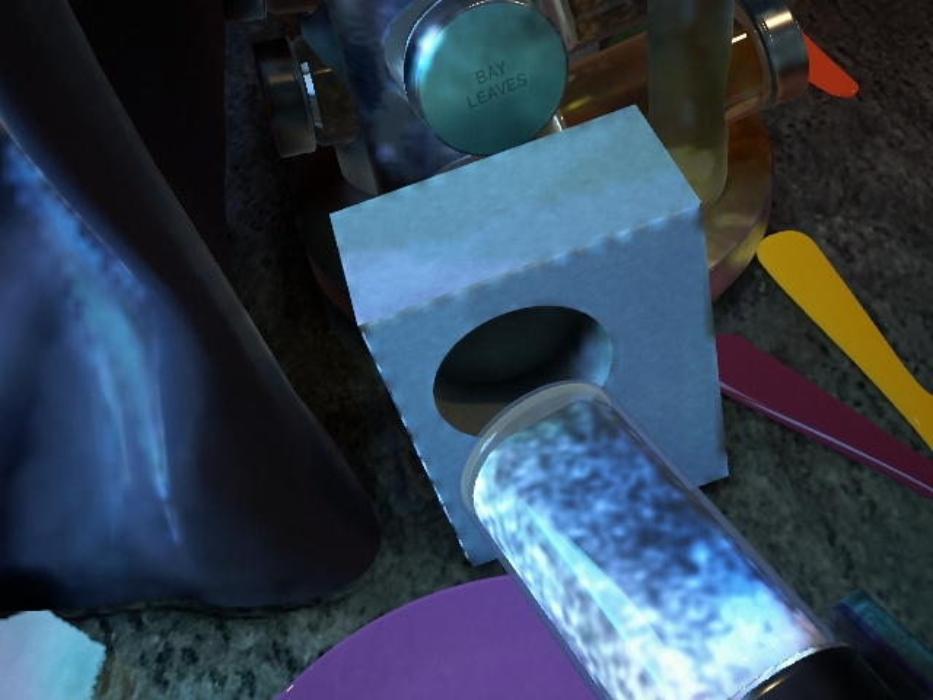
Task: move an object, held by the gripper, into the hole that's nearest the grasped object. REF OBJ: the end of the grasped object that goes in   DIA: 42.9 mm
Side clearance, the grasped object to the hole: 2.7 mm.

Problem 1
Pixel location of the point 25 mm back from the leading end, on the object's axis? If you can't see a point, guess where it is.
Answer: (595, 523)
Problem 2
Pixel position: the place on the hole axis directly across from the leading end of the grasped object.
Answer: (561, 470)
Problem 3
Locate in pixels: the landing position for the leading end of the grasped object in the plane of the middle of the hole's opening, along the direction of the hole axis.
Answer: (497, 351)
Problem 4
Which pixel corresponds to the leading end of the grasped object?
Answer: (533, 447)
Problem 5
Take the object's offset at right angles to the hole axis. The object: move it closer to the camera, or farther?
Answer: Farther
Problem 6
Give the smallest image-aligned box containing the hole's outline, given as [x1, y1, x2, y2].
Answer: [433, 305, 612, 439]
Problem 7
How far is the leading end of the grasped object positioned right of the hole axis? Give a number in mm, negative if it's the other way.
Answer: -4.1
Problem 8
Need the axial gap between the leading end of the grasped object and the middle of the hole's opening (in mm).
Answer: 32.1 mm
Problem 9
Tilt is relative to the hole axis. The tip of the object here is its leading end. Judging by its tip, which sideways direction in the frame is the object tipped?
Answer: Left
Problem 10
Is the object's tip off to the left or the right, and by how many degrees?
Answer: The left, 15°
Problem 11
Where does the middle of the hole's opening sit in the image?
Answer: (523, 376)
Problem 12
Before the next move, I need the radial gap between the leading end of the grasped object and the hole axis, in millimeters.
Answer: 13.0 mm
